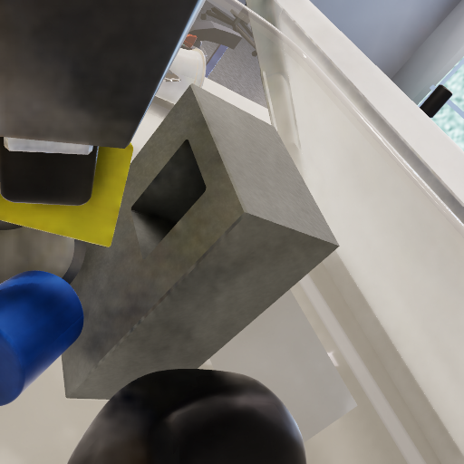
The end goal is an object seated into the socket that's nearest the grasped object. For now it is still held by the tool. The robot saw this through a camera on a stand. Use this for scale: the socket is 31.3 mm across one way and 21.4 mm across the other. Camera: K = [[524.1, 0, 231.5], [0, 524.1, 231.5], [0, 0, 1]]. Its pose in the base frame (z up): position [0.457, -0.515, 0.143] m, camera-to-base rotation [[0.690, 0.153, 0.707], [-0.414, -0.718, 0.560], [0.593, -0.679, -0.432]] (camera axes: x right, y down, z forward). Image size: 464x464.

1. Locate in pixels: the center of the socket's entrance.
(165,199)

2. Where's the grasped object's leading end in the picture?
(114,182)

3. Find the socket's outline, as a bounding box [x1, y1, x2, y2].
[130, 137, 207, 261]

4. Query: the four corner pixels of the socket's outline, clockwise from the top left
(187,137), (207,189), (143,261), (130,208)

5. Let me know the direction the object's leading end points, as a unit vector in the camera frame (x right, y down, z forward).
[0.88, 0.07, 0.47]

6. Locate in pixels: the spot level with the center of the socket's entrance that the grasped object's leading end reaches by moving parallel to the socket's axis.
(164,198)

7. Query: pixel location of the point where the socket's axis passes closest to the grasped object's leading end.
(115,183)

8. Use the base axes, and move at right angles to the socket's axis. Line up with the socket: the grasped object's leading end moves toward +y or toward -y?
-y

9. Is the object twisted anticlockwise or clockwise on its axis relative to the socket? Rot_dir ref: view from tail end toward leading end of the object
Anticlockwise

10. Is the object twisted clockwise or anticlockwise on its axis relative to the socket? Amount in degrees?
Anticlockwise, 16°

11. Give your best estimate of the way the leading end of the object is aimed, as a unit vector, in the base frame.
[0.95, -0.15, 0.28]

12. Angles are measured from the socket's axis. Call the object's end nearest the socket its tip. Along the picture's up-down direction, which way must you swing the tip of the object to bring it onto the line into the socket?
Downward

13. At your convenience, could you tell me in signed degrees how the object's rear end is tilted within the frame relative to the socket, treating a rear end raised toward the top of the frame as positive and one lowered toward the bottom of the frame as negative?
-12°

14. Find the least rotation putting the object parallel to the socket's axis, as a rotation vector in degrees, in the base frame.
[2, 16, 2]

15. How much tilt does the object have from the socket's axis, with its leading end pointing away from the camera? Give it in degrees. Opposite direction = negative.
-11

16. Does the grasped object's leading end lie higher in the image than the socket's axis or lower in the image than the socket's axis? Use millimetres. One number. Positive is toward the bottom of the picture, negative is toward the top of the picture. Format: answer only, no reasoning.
-0.2

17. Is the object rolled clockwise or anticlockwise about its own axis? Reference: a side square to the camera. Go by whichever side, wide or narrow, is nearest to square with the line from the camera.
Clockwise
